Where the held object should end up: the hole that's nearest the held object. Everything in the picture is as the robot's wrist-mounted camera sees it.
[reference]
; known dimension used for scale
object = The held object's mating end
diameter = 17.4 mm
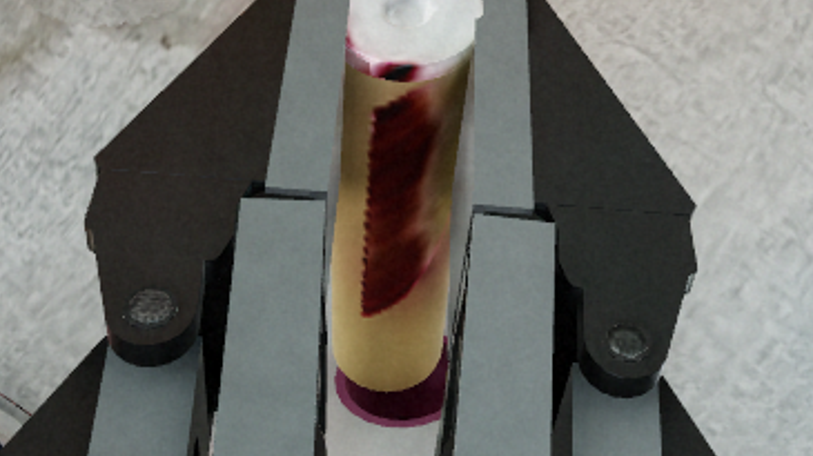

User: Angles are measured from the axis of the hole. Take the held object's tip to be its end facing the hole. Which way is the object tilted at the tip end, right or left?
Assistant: Left

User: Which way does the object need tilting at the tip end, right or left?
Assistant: Right

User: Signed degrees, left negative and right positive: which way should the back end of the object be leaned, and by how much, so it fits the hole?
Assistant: -4°

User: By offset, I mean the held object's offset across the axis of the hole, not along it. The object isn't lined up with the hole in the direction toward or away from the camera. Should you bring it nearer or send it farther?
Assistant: Nearer

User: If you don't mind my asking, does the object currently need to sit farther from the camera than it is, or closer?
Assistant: closer

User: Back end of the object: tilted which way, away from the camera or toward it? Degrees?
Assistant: Toward the camera, 16°

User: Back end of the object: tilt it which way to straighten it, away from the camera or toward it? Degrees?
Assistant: Away from the camera, 16°

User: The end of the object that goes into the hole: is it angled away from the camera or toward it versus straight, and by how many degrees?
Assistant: Away from the camera, 16°

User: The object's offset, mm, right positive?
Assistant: -2.5 mm
